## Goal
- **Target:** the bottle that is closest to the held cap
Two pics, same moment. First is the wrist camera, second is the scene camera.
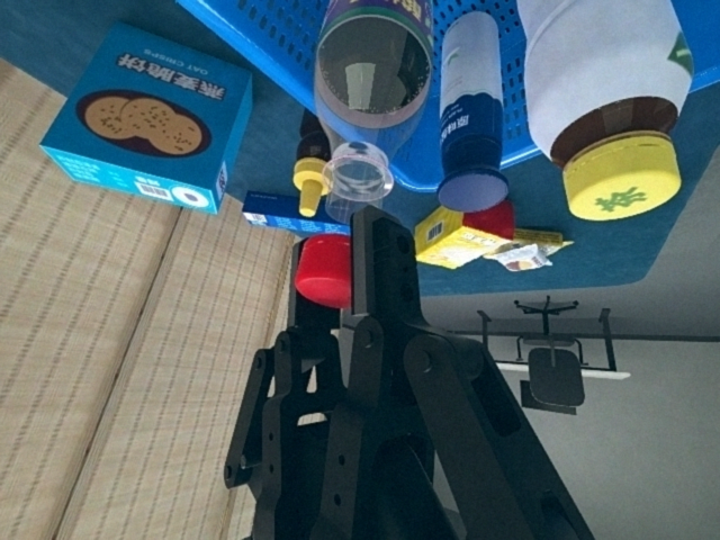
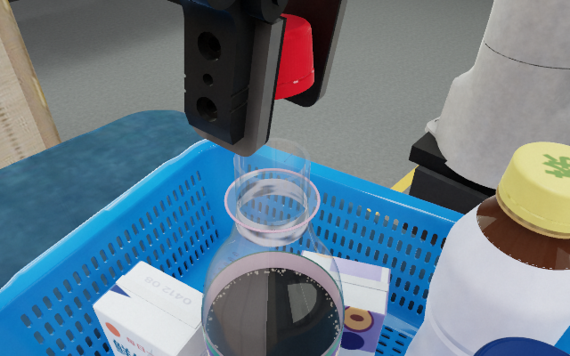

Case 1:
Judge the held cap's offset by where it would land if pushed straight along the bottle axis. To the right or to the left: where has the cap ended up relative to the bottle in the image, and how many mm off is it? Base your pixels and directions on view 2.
To the left, 3 mm

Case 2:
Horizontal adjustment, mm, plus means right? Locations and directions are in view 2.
3 mm

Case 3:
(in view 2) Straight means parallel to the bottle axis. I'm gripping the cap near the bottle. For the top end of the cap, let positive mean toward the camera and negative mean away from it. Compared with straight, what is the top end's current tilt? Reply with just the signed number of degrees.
-8

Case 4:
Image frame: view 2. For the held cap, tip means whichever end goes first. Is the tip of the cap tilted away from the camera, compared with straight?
No

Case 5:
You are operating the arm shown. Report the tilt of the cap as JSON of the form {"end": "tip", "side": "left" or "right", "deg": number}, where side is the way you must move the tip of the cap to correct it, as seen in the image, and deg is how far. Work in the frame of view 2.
{"end": "tip", "side": "left", "deg": 4}

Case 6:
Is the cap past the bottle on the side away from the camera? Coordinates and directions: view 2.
Yes
